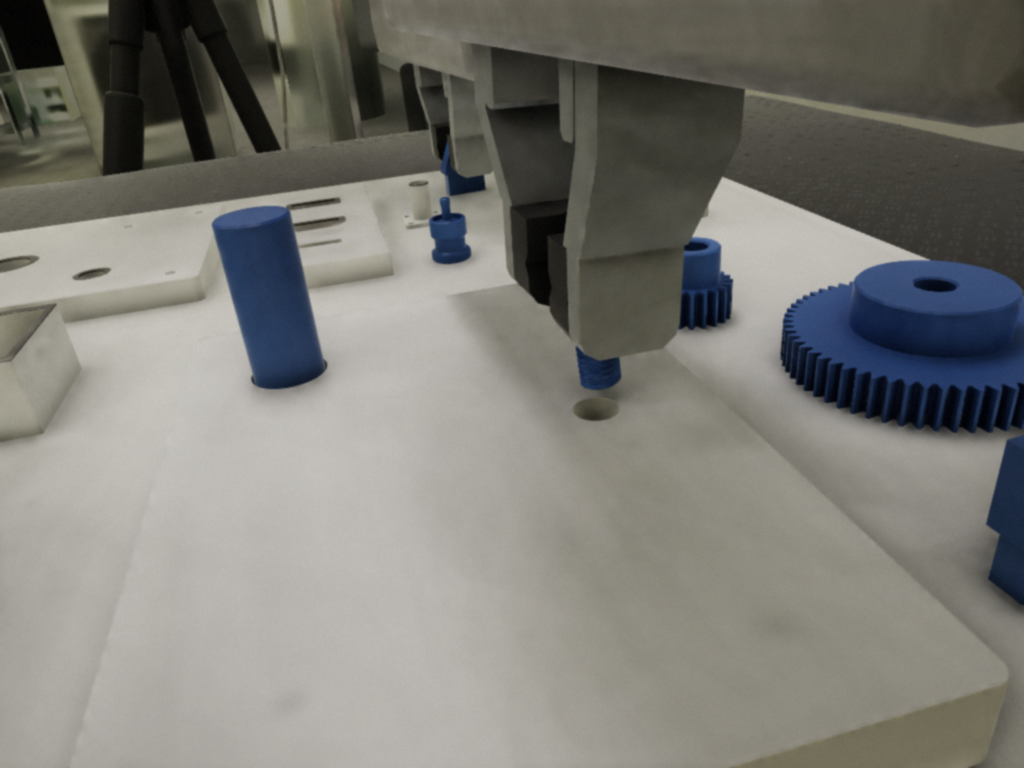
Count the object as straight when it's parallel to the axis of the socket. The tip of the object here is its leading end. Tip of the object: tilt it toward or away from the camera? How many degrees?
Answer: Toward, 2.7°
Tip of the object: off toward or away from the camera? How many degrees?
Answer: Away, 2.7°
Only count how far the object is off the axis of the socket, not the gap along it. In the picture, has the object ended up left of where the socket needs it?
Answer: No
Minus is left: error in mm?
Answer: 1.1 mm
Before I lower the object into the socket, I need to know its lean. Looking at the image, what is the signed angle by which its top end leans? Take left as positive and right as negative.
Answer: 4.3°
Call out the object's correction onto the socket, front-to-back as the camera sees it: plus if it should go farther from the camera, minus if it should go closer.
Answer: -5.0 mm
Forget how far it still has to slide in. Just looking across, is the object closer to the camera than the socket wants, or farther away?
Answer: farther away
